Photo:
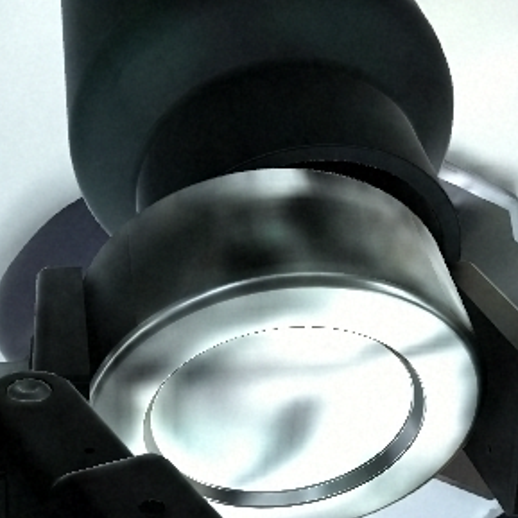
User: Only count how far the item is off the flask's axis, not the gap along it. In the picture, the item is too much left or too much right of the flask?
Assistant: Too much left

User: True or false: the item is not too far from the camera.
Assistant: False

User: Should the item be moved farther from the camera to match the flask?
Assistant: No

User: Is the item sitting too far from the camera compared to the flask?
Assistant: Yes

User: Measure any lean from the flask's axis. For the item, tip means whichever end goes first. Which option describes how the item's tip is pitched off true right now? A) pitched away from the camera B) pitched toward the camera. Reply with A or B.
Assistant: B

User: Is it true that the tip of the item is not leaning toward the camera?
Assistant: No
